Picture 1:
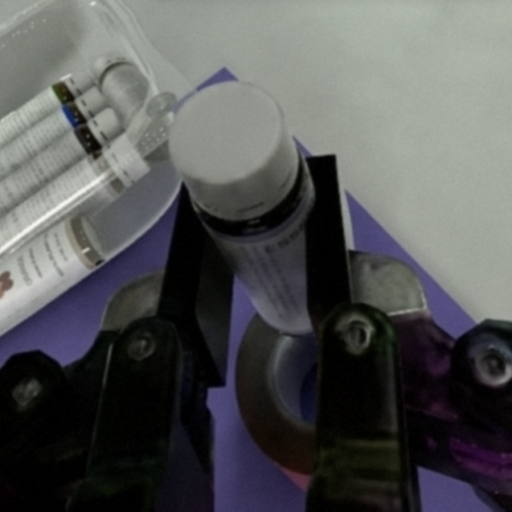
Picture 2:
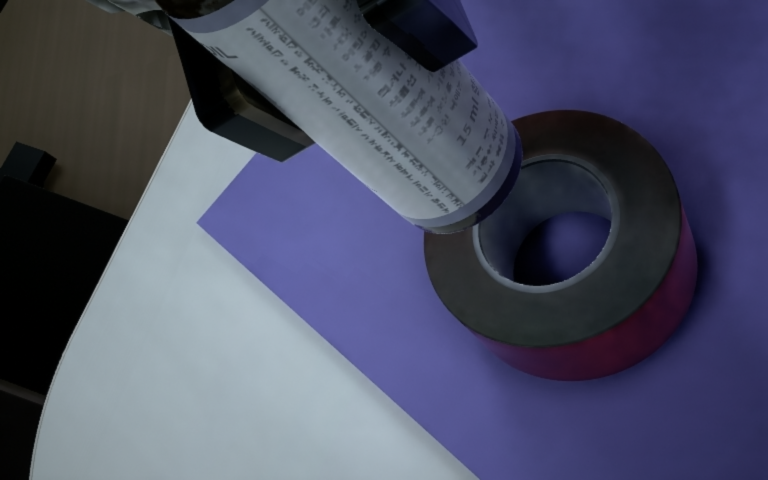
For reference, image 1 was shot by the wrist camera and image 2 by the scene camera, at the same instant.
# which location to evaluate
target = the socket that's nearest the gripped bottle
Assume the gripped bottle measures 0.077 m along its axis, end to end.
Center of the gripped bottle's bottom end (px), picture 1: (299, 290)
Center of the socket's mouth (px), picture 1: (317, 368)
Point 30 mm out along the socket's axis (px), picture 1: (282, 321)
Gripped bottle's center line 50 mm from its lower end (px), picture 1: (257, 199)
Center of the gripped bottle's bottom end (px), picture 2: (461, 174)
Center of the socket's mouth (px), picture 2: (542, 221)
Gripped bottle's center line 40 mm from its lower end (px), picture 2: (319, 31)
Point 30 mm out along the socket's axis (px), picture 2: (498, 149)
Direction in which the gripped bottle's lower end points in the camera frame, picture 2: [0.54, 0.43, 0.72]
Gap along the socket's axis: 35.0 mm
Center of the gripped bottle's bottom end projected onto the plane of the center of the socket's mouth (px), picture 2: (519, 254)
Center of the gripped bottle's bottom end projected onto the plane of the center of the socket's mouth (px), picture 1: (337, 347)

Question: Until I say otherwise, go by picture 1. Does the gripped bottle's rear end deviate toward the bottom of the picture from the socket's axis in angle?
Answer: Yes

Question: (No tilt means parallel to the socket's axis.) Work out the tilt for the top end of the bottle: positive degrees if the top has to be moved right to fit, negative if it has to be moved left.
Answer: -8°

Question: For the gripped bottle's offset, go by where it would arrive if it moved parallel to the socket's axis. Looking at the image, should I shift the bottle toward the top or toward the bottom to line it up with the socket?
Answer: Shift it toward the bottom of the image.

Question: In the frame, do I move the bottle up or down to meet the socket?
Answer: down
